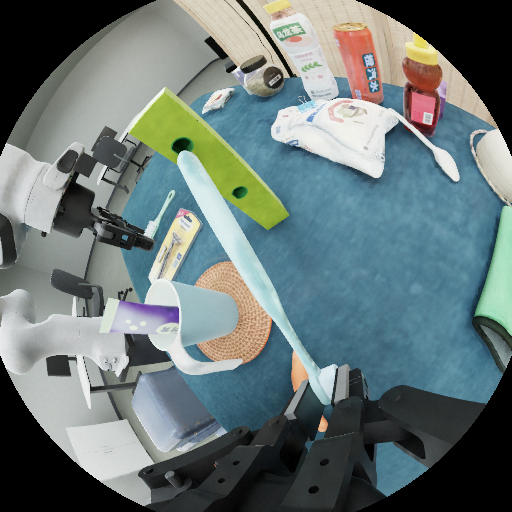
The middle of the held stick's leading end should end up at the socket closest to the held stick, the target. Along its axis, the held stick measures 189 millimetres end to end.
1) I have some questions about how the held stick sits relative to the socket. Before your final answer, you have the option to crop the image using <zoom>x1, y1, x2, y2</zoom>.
<zoom>140, 120, 240, 220</zoom>
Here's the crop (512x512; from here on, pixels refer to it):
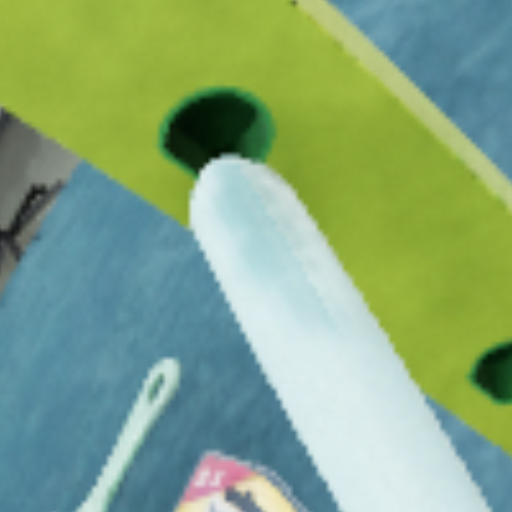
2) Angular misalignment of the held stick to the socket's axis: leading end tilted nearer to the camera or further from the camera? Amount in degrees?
Nearer, 15°
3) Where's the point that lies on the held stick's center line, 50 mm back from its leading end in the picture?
[375, 445]
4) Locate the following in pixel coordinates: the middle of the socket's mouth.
[215, 139]
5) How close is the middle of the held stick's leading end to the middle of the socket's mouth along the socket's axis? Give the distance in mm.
11 mm
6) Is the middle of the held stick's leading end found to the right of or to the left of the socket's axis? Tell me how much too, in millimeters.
0 mm
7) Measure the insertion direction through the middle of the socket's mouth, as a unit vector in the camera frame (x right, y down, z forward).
[-0.36, -0.83, 0.43]
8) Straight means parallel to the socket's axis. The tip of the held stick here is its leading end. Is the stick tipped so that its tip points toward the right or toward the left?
Its tip points toward the left.
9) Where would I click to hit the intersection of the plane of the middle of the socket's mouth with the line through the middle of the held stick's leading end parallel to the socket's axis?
[215, 141]
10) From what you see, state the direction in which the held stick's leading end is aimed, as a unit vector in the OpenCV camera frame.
[-0.52, -0.85, 0.13]
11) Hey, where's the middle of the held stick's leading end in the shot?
[221, 175]
